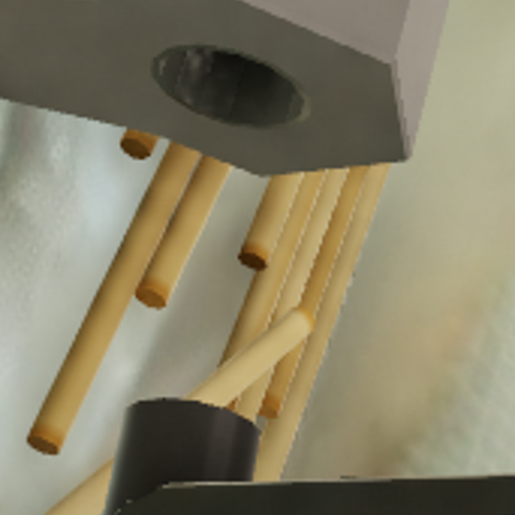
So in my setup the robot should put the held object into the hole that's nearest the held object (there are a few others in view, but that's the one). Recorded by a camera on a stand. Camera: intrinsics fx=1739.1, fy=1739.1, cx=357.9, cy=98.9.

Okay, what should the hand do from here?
Tilt the held object's tail end 5° left and 5° farther from the camera, pivoting on its leading end. Shift the held object 4.5 mm left and 1.0 mm farther from the camera. Then slide it straight in.
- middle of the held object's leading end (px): x=191, y=425
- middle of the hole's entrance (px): x=231, y=88
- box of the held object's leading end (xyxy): [123, 397, 260, 452]
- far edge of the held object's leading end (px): x=184, y=449
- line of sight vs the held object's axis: 70°
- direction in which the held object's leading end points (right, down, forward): [0.12, -0.84, 0.52]
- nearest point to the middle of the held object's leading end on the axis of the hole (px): x=132, y=412
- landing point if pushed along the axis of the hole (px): x=285, y=98
